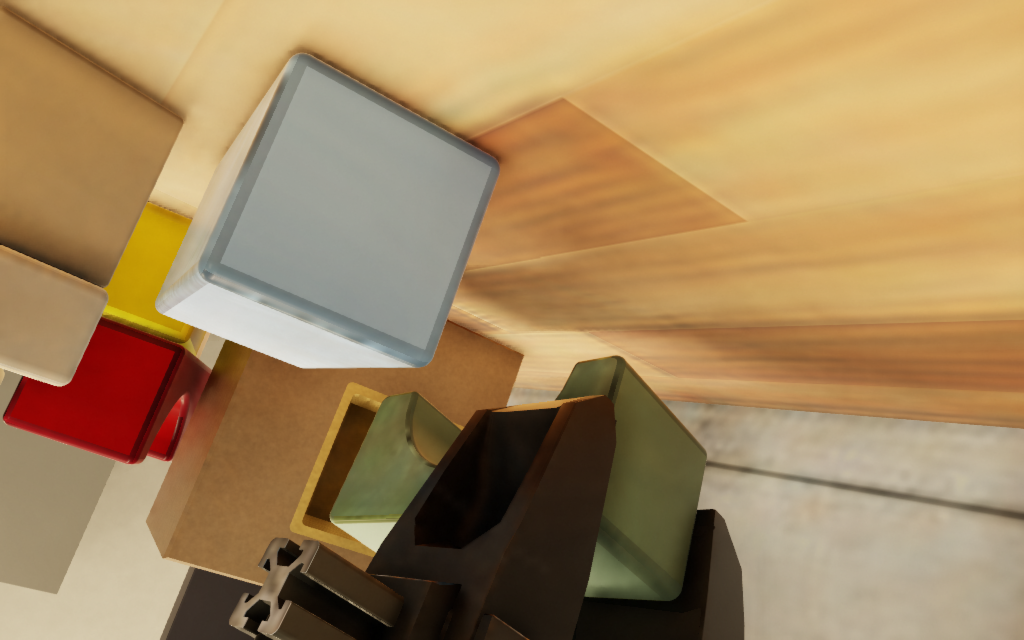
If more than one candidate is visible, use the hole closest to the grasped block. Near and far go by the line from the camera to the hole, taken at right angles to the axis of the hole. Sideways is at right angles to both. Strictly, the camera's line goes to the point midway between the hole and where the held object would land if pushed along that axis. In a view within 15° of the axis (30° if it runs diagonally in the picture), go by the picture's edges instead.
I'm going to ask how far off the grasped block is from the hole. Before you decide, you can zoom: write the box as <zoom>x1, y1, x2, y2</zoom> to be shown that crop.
<zoom>80, 50, 670, 640</zoom>
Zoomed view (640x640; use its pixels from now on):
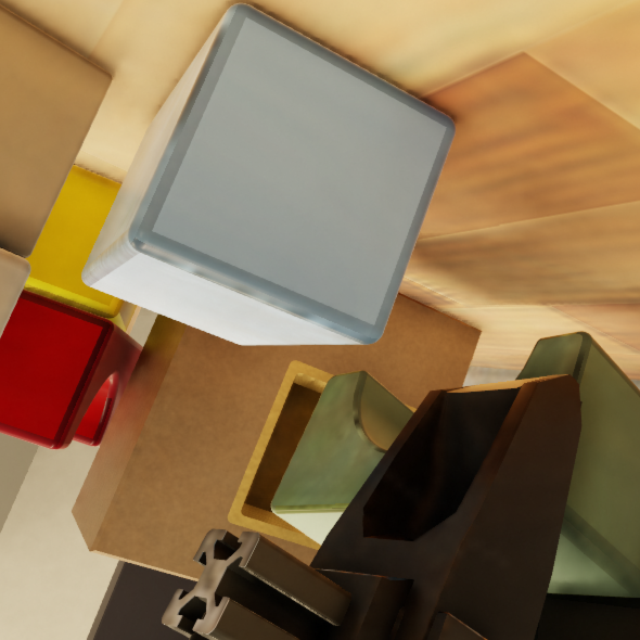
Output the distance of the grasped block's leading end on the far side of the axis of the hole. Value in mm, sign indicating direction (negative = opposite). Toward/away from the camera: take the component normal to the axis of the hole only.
-7
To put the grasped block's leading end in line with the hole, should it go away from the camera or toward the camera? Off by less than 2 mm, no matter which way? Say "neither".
Away
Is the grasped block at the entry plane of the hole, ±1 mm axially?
No
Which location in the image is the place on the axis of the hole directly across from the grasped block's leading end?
[384, 482]
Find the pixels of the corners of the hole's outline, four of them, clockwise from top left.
[296, 370], [422, 421], [373, 556], [239, 514]
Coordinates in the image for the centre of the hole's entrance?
[335, 465]
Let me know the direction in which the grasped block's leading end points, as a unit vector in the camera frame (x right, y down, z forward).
[-0.75, 0.18, 0.64]
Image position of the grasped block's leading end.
[351, 479]
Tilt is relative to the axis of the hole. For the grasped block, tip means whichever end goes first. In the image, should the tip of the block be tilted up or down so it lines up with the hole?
up
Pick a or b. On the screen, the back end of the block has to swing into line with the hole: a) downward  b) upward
a
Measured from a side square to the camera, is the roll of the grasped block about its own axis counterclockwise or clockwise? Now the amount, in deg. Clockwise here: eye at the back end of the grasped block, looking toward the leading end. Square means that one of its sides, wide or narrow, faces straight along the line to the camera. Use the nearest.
Clockwise, 32°
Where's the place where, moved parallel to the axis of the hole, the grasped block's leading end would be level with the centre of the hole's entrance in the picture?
[305, 462]
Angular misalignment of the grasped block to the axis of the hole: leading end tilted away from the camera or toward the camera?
Toward
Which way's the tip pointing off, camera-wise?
Toward the camera.
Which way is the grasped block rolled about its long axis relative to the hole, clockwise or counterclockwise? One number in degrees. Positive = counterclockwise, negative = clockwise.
-12
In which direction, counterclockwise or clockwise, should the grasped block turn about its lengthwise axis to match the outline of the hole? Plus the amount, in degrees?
Counterclockwise, 12°
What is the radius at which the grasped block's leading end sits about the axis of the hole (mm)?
7 mm
